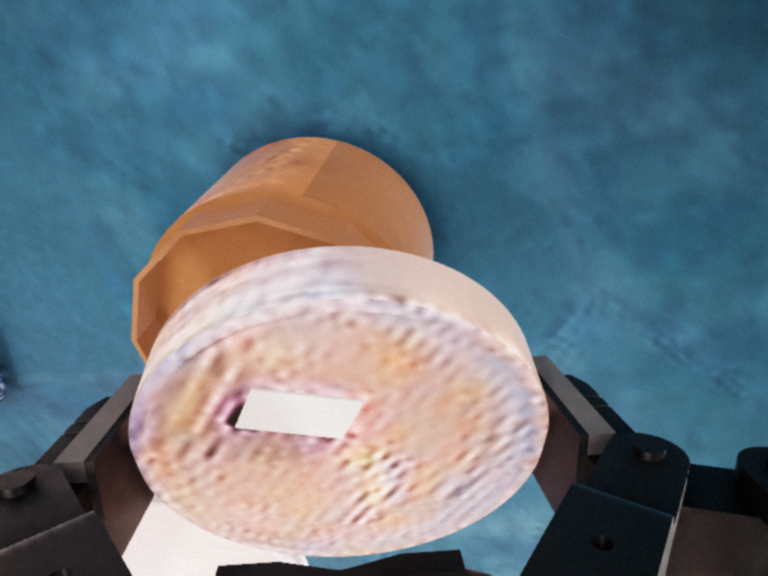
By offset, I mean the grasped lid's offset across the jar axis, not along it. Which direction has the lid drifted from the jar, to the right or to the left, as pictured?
It has drifted to the right.
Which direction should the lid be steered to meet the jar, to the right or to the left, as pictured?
It should be steered to the left.
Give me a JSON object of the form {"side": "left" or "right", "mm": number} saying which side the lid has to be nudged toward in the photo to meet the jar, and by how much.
{"side": "left", "mm": 20}
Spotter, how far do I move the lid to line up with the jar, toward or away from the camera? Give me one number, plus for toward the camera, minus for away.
-10 mm
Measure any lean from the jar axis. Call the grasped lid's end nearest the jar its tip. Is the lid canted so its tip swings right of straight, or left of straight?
Left
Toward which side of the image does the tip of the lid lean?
Left
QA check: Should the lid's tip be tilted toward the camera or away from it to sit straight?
The tip should be tilted 3° away from the camera.
